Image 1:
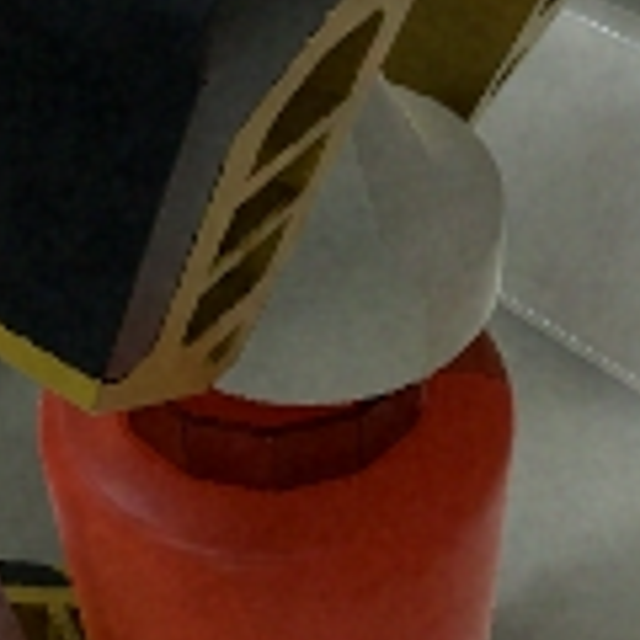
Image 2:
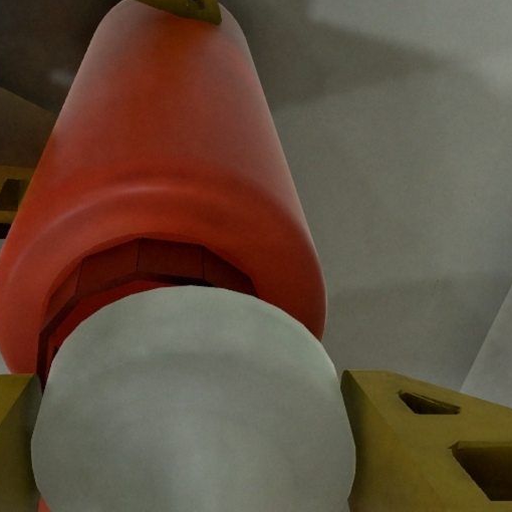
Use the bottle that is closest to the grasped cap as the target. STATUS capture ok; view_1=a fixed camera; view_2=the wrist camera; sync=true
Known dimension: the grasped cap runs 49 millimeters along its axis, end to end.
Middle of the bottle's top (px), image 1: [270, 314]
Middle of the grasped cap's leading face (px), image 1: [310, 270]
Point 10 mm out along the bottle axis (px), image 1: [267, 242]
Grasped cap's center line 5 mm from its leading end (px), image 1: [309, 235]
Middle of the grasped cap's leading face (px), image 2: [192, 401]
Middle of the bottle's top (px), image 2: [155, 375]
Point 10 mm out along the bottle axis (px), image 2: [153, 430]
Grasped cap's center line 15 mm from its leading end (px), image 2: [191, 495]
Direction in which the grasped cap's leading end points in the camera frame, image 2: [0.05, -0.39, 0.92]
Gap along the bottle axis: 0.0033 m
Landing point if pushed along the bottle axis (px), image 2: [191, 383]
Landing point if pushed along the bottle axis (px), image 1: [310, 293]
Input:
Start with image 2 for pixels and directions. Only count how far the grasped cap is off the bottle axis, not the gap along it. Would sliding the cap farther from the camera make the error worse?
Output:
Yes
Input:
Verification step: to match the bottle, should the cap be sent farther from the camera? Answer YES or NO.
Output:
NO
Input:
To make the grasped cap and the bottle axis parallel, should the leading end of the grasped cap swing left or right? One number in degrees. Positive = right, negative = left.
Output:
-1.7
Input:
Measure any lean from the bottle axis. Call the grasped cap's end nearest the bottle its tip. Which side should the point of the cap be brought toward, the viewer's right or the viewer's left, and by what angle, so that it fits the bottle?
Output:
The viewer's left, 1.7°
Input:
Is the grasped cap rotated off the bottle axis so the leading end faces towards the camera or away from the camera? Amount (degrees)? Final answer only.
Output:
Towards, 0.6 degrees
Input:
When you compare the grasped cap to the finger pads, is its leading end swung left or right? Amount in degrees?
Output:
Right, 1.6 degrees
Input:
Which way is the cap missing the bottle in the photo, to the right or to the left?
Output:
It's missing it to the right.
